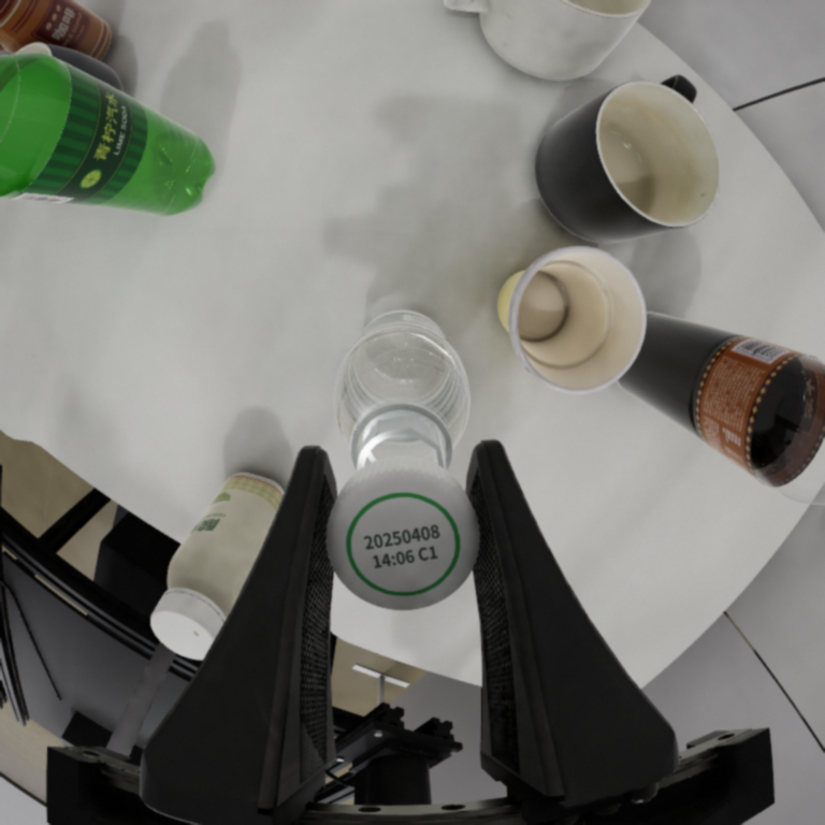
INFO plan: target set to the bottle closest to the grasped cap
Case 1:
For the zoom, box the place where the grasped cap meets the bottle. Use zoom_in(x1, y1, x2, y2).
zoom_in(300, 370, 560, 630)
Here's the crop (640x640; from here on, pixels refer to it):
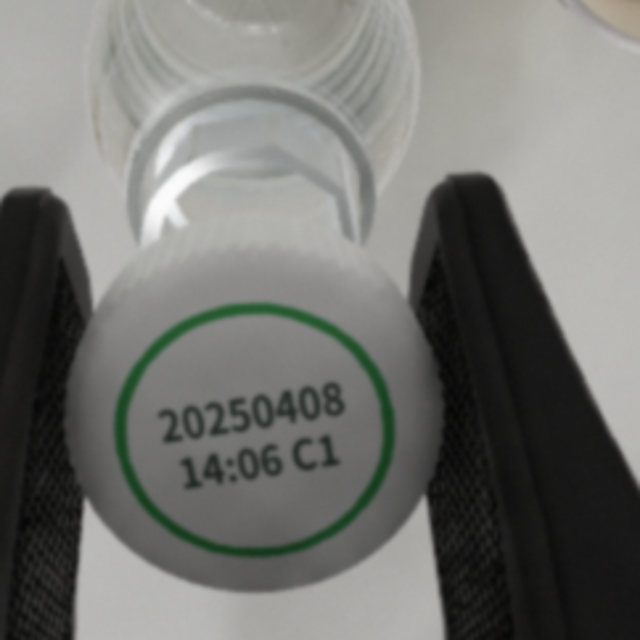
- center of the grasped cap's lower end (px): [253, 376]
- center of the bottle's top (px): [251, 249]
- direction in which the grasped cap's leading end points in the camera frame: [-0.03, -0.09, 1.00]
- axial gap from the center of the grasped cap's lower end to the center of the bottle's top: 0.027 m
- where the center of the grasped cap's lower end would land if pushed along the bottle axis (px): [252, 245]
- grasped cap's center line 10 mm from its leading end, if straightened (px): [253, 442]

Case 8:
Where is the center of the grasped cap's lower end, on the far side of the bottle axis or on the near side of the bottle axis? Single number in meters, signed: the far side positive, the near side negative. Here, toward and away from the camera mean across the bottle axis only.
0.000

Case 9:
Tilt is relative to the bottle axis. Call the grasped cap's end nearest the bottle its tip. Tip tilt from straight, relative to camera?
14° away from the camera.

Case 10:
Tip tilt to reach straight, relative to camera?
14° toward the camera.

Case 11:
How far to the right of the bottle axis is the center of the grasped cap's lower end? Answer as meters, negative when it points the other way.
0.000
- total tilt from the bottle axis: 14°
